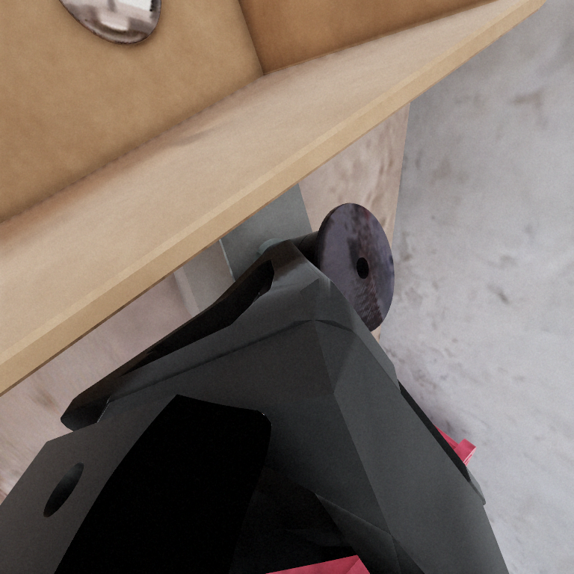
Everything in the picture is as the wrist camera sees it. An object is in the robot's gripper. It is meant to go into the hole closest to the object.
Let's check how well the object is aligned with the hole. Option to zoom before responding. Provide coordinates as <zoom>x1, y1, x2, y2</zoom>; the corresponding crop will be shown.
<zoom>230, 170, 440, 380</zoom>
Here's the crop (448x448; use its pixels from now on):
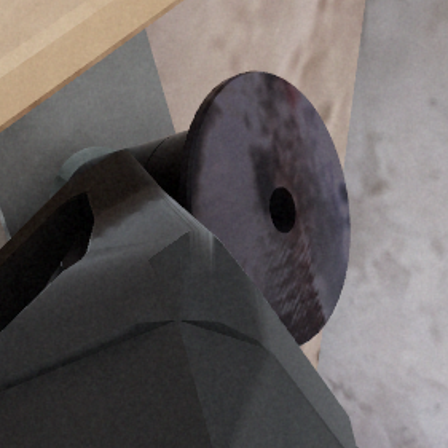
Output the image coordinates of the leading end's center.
[115, 233]
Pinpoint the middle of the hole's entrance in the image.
[110, 223]
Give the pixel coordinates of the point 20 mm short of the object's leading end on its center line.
[181, 224]
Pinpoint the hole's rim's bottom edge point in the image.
[125, 300]
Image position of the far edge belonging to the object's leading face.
[168, 222]
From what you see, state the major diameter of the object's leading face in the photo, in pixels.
155
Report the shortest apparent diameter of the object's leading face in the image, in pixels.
117
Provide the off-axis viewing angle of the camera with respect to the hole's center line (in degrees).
45
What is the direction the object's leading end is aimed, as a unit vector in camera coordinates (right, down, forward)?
[-0.66, 0.07, 0.74]
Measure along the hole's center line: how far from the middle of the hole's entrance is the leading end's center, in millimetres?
6.7 mm
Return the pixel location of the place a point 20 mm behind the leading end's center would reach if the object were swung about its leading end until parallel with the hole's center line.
[184, 220]
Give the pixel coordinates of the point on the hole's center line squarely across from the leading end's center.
[130, 219]
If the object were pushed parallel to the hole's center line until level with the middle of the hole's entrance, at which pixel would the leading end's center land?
[95, 236]
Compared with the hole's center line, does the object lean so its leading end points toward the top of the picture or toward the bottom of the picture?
Up
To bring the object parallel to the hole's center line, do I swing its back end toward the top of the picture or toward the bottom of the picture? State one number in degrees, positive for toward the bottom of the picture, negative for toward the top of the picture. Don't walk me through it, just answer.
-2
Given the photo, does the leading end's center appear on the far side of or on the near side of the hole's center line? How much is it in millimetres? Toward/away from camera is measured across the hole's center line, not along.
5.6 mm to the near side
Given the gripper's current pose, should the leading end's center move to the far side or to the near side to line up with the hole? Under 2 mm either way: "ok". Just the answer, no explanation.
Far side
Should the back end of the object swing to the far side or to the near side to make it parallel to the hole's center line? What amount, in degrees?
4° to the far side
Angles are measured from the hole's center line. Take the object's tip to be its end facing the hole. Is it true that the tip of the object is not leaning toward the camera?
Yes
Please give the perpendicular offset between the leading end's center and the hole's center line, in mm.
6.1
